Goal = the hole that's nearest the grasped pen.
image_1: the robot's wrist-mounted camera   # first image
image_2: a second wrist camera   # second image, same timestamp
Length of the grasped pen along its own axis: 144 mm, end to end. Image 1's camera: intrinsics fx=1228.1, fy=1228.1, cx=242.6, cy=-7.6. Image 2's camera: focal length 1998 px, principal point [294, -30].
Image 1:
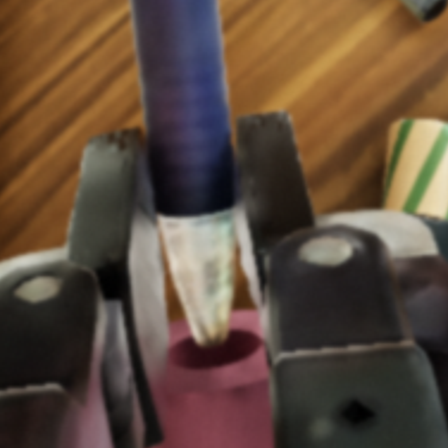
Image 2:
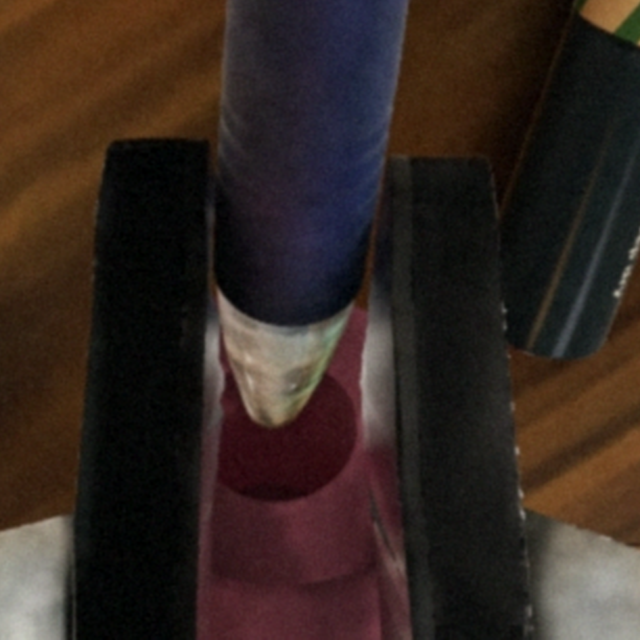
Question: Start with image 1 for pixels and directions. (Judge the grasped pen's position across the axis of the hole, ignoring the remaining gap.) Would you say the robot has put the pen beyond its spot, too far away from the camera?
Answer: Yes

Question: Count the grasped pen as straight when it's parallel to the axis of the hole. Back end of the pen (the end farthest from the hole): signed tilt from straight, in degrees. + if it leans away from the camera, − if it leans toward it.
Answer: -5°

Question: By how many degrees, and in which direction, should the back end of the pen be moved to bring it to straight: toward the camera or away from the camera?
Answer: 5°, away from the camera

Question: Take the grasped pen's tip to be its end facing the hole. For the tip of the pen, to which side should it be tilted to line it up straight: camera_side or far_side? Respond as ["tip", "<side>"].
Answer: ["tip", "camera_side"]
